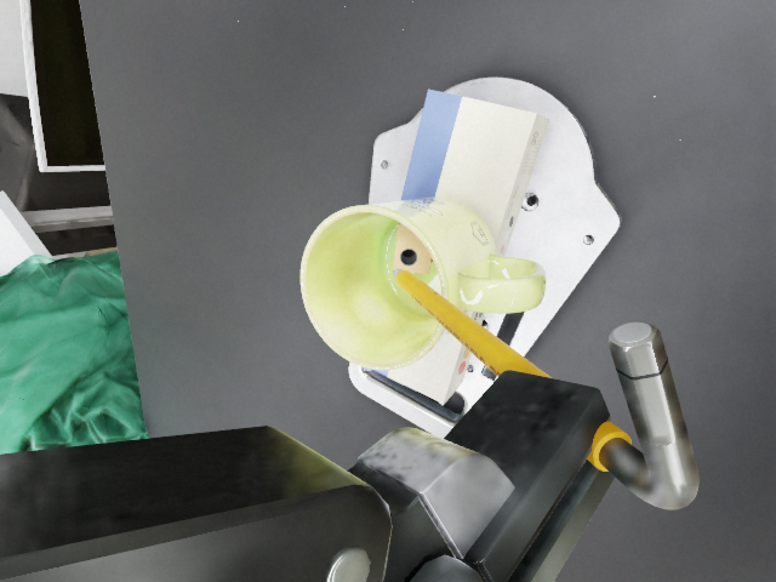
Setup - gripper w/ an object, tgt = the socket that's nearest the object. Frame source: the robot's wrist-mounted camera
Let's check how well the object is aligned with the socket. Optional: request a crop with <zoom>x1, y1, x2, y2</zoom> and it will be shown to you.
<zoom>340, 200, 470, 330</zoom>
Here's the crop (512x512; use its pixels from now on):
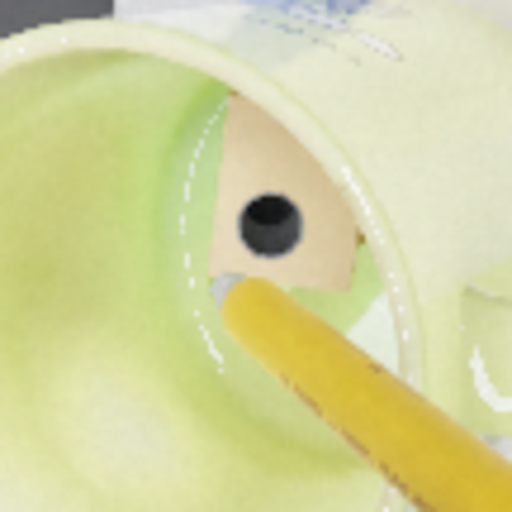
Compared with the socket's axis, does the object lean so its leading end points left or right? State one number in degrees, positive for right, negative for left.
-15
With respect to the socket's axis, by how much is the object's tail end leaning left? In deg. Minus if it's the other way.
-15
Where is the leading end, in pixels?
x=227, y=289
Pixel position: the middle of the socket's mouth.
x=270, y=226
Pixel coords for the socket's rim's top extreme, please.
x=270, y=195
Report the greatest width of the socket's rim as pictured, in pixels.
61
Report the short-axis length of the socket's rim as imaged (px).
60
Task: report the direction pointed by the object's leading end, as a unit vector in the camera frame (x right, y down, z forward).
[-0.23, -0.24, 0.94]
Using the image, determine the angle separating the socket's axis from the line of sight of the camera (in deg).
10
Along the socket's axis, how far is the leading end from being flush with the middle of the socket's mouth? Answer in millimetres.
Unclear from nearly end-on: about 27 to 53 mm. A side view would help.
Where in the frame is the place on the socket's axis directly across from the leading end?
x=273, y=294
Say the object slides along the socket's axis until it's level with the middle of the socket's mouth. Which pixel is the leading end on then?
x=231, y=221
